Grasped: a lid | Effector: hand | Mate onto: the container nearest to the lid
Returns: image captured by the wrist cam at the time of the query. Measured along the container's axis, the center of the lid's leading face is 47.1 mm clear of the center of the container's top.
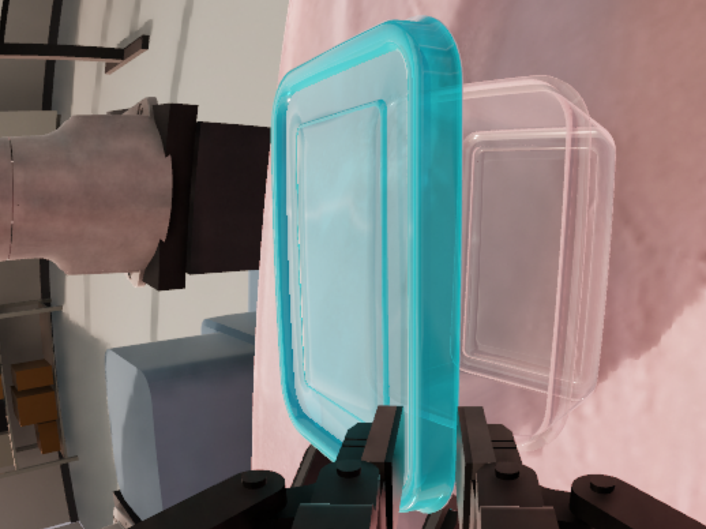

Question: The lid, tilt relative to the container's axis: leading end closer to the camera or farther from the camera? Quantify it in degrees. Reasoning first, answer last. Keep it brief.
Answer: Leading end at [357, 263]
10 mm back along its center line: [329, 265]
If it were straight, that would be at [333, 264]
The difference has a component of 4.2 px farther from the camera
At about 1.94 px/mm, that's 4.2 / 1.94 = 2.2 mm
Its rear end leans asin(2.2 / 10) = 13° that way, so its leading end points closer to the camera
So: Closer, 13°
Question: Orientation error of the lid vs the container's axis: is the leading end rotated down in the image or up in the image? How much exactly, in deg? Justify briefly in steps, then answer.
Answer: Leading end at [357, 263]
10 mm back along its center line: [329, 265]
If it were straight, that would be at [333, 264]
The difference has a component of 1.1 px down in the image
At about 3.16 px/mm, that's 1.1 / 3.16 = 0.3 mm
Its rear end leans asin(0.3 / 10) = 2° that way, so its leading end points up in the image
So: Up, 2°
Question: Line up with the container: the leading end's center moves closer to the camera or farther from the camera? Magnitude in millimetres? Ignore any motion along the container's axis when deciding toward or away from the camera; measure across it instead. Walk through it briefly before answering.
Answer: Leading end at [357, 263], container at [450, 258]
Gap along the axis ≈ 47.1 mm
Pushed straight on, it lands at [452, 260]
Its miss has a component of 2.0 px closer to the camera
Scale that way ≈ 1.99 px/mm
Offset = 2.0 / 1.99 = 1.0 mm
So: Farther, 1.0 mm
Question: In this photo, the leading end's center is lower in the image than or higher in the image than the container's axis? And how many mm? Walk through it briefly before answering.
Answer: Leading end at [357, 263], container at [450, 258]
Gap along the axis ≈ 47.1 mm
Pushed straight on, it lands at [452, 260]
Its miss has a component of 1.9 px down in the image
Scale that way ≈ 2.61 px/mm
Offset = 1.9 / 2.61 = 0.7 mm
So: Lower, 0.7 mm
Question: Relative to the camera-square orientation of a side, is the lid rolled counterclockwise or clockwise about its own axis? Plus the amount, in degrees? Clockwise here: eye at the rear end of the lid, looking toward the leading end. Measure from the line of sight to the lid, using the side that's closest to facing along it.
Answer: Clockwise, 7°
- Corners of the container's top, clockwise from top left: [370, 100], [573, 73], [545, 461], [361, 397]
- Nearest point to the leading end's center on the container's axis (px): [355, 261]
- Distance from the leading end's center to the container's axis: 1.3 mm
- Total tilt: 13°
